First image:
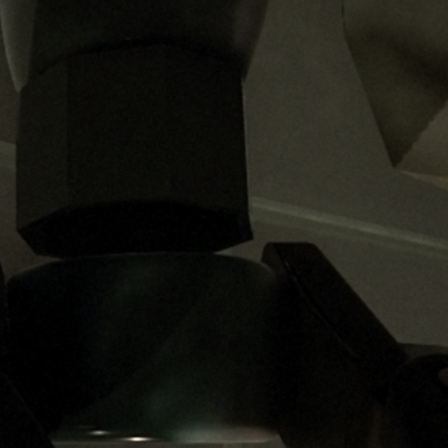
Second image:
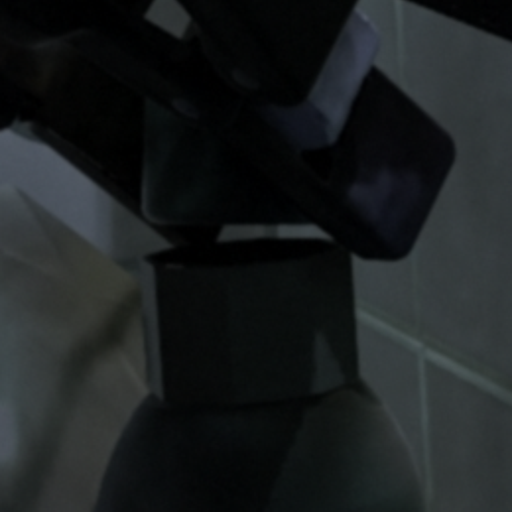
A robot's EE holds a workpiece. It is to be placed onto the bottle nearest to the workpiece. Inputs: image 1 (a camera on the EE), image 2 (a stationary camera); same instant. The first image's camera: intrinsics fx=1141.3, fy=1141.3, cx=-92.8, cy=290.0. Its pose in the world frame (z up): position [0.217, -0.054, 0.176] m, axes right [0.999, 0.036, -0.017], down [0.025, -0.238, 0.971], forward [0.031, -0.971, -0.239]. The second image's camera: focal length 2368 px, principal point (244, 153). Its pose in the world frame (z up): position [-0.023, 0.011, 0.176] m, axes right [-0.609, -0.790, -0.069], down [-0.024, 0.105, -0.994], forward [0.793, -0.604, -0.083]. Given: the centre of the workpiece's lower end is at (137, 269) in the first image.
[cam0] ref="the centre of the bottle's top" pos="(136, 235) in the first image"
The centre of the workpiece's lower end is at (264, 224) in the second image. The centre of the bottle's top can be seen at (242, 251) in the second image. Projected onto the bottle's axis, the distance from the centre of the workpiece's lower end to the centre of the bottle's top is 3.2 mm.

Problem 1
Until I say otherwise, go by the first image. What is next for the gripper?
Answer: Tilt the workpiece's tail end 7 degrees towards the camera, pivoting on its leading end. Move the workpiece 0.6 cm towards the camera. Then push it straight on.
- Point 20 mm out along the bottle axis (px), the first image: (141, 386)
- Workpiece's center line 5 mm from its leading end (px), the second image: (265, 190)
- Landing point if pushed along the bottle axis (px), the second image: (266, 246)
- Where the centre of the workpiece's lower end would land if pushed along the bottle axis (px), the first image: (136, 247)
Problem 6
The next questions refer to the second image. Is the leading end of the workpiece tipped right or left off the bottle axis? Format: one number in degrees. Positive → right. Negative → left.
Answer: -5
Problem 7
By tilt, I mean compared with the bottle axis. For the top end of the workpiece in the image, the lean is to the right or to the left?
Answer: right
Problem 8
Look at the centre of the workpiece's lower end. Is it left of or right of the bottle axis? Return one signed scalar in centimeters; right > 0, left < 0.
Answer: 0.4
